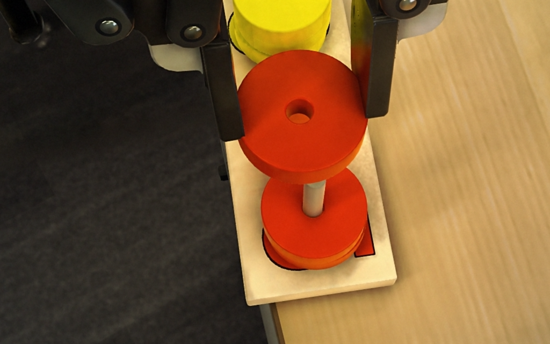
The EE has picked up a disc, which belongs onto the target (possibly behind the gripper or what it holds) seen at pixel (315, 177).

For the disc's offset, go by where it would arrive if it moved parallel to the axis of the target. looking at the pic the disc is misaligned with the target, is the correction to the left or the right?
to the right
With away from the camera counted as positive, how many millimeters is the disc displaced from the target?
7.3 mm
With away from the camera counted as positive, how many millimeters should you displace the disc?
-7.3 mm
